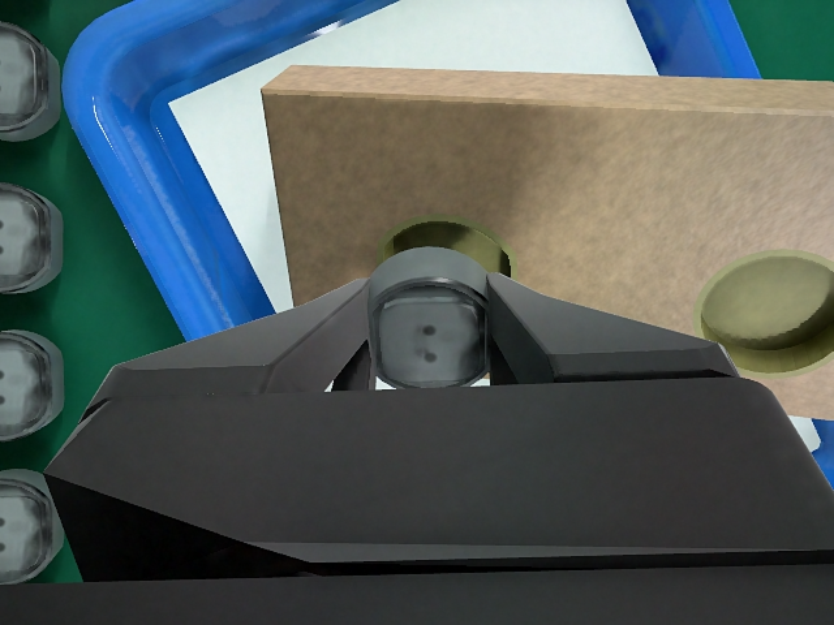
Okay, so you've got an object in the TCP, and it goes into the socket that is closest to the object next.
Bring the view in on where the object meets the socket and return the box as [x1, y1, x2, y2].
[300, 90, 610, 400]
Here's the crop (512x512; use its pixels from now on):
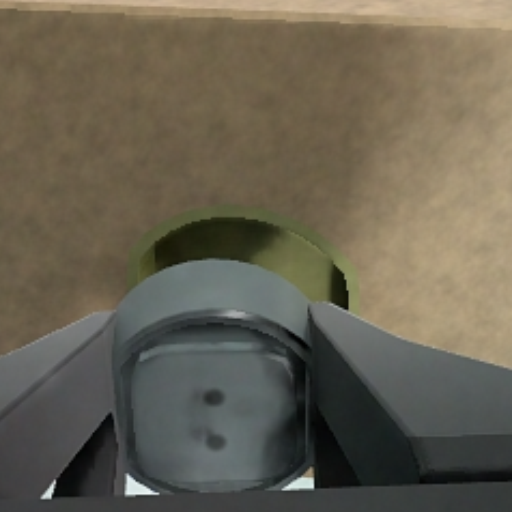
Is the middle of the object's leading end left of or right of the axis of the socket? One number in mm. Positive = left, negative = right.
1.7
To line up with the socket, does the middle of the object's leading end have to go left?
no
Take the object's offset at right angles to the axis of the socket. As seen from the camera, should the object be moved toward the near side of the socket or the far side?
far
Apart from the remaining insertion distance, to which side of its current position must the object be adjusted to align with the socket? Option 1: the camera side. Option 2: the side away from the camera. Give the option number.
2
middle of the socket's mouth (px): [241, 324]
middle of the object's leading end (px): [215, 353]
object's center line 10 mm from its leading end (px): [215, 401]
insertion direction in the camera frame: [0.24, -0.54, 0.81]
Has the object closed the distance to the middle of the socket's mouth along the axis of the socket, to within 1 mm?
no
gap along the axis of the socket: 15.3 mm
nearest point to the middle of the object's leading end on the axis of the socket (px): [216, 387]
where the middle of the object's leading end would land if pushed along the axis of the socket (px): [241, 292]
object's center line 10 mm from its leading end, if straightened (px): [196, 399]
